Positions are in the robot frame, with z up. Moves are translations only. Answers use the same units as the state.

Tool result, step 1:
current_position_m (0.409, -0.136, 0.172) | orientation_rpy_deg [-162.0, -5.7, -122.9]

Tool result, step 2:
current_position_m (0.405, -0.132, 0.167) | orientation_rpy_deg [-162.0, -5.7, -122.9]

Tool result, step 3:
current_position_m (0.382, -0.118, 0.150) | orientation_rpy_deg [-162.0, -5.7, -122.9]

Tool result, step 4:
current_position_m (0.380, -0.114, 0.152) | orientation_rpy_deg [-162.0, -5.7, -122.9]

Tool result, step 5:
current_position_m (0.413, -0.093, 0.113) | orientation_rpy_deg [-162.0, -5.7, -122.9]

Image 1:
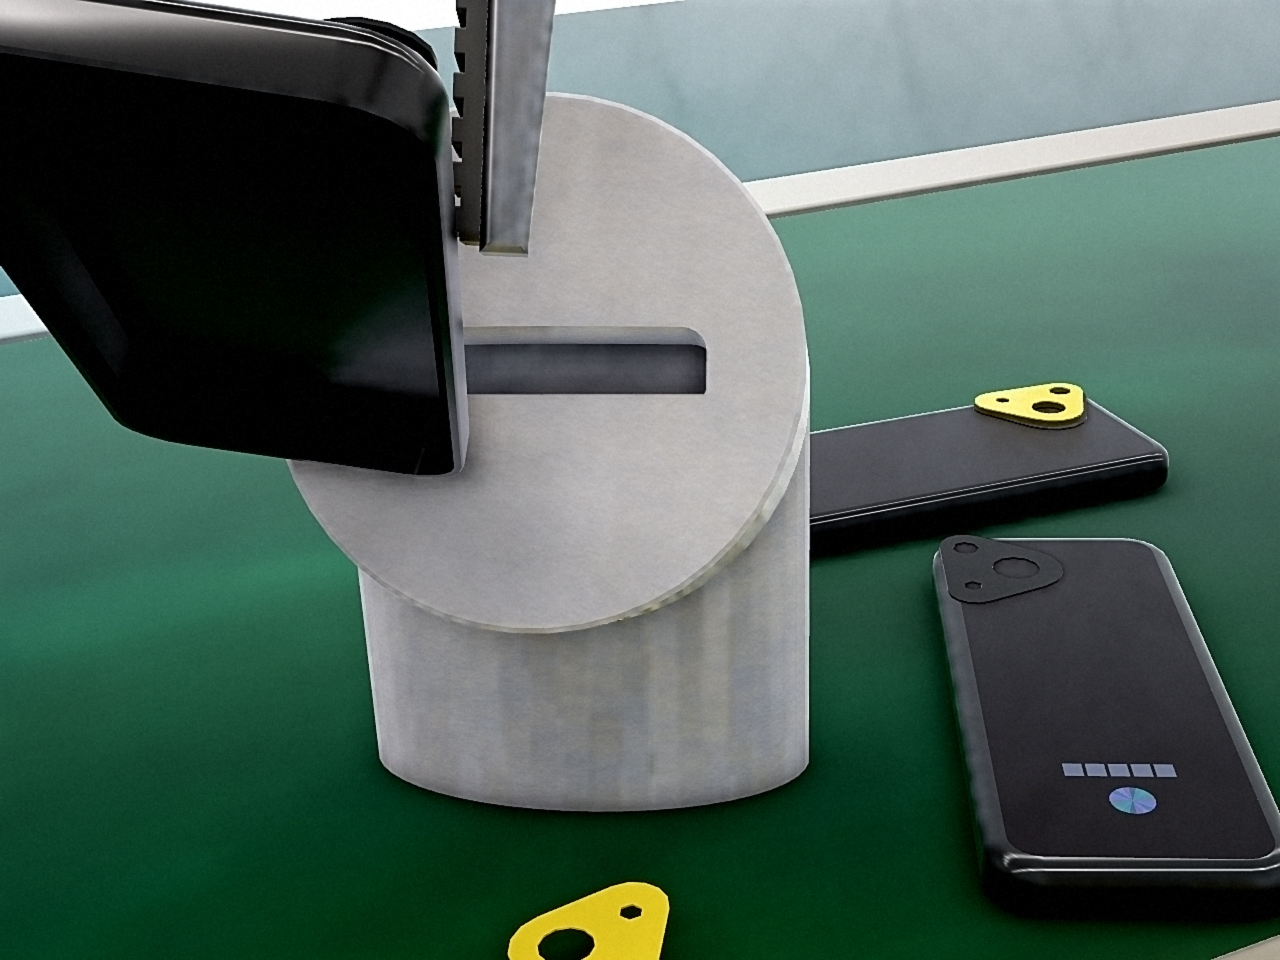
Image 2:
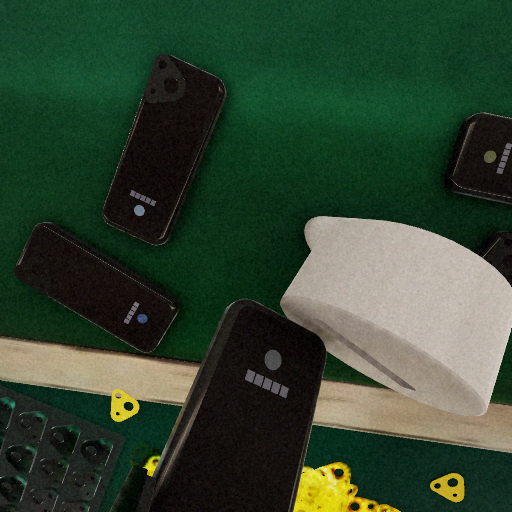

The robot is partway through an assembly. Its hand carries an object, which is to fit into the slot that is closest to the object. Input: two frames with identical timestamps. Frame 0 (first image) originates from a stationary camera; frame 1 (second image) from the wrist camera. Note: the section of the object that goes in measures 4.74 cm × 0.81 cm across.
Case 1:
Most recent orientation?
[-162.0, -5.7, -122.9]

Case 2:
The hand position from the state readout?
(0.413, -0.093, 0.113)

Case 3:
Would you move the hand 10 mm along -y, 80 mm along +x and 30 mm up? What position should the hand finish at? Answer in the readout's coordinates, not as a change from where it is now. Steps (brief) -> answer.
Now at (0.413, -0.093, 0.113)
Move by (0.080, -0.010, 0.030)
x: 0.413 + 0.080 = 0.493
y: -0.093 - 0.010 = -0.103
z: 0.113 + 0.030 = 0.143
So: (0.493, -0.103, 0.143)
